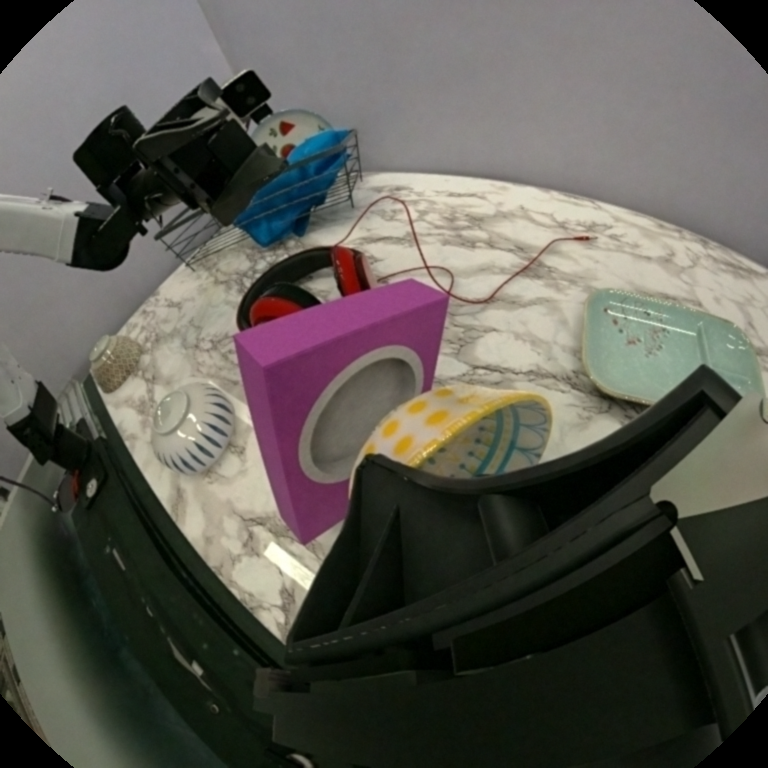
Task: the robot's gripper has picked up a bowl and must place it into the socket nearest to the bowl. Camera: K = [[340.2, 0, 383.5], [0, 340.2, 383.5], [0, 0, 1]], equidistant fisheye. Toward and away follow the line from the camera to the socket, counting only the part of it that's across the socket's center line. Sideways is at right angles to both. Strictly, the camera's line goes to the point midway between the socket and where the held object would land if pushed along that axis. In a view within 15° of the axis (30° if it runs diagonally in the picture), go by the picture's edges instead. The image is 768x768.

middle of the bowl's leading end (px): (406, 436)
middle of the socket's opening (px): (367, 420)
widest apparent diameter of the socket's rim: 139 px
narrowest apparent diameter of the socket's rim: 73 px
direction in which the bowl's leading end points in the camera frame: [-0.51, -0.52, 0.69]
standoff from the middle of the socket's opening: 17.4 mm
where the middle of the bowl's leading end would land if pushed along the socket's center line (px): (385, 419)
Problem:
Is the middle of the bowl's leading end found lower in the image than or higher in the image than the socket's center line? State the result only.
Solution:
higher
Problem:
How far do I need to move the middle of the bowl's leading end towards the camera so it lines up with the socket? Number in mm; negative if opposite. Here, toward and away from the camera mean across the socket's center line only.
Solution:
15.3
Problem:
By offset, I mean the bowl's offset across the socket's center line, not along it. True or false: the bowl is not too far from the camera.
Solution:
False
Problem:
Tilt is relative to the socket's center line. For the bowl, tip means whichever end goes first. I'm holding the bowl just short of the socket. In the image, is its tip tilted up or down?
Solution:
Up
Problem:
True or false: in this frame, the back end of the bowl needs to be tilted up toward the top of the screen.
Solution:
True
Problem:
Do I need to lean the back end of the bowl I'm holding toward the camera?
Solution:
No.
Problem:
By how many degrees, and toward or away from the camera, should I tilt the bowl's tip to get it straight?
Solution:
10.9 degrees, toward the camera.
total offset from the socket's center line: 16.7 mm
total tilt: 13.6 degrees
